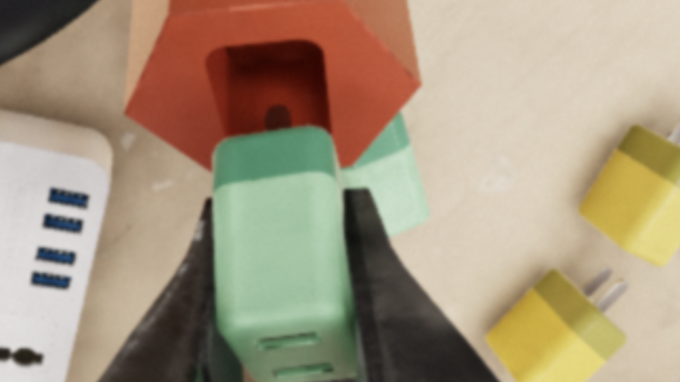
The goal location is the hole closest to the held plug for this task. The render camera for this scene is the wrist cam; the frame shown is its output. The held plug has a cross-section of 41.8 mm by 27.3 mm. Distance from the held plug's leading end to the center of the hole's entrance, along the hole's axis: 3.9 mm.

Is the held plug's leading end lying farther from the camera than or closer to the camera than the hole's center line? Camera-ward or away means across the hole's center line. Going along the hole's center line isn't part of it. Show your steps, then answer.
Leading end at (282, 121), hole at (272, 101)
Gap along the axis ≈ 3.9 mm
Pushed straight in, it lands at (281, 109)
Its miss has a component of 8.6 px farther from the camera
Scale that way ≈ 2.52 px/mm
Offset = 8.6 / 2.52 = 3.4 mm
So: Farther

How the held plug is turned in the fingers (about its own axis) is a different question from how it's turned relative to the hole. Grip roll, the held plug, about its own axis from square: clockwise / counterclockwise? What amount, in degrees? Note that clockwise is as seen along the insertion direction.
5° counterclockwise

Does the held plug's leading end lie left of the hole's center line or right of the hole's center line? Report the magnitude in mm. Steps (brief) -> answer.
Leading end at (282, 121), hole at (272, 101)
Gap along the axis ≈ 3.9 mm
Pushed straight in, it lands at (281, 109)
Its miss has a component of 9.0 px right
Scale that way ≈ 3.98 px/mm
Offset = 9.0 / 3.98 = 2.3 mm
So: 2.3 mm right

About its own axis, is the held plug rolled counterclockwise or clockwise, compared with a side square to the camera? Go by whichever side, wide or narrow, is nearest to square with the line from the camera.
Counterclockwise

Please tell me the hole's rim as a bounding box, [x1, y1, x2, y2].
[200, 37, 333, 155]

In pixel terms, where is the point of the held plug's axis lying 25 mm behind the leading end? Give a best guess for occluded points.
(287, 207)

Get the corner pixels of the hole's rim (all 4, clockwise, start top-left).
(200, 48), (322, 37), (333, 146), (230, 155)

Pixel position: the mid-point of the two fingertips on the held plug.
(294, 240)

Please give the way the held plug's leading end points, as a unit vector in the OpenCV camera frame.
[-0.08, -0.84, 0.53]

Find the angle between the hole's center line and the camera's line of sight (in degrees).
51

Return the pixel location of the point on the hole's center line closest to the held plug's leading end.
(273, 113)

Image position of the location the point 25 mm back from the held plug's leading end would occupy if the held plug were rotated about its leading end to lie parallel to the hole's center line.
(286, 206)
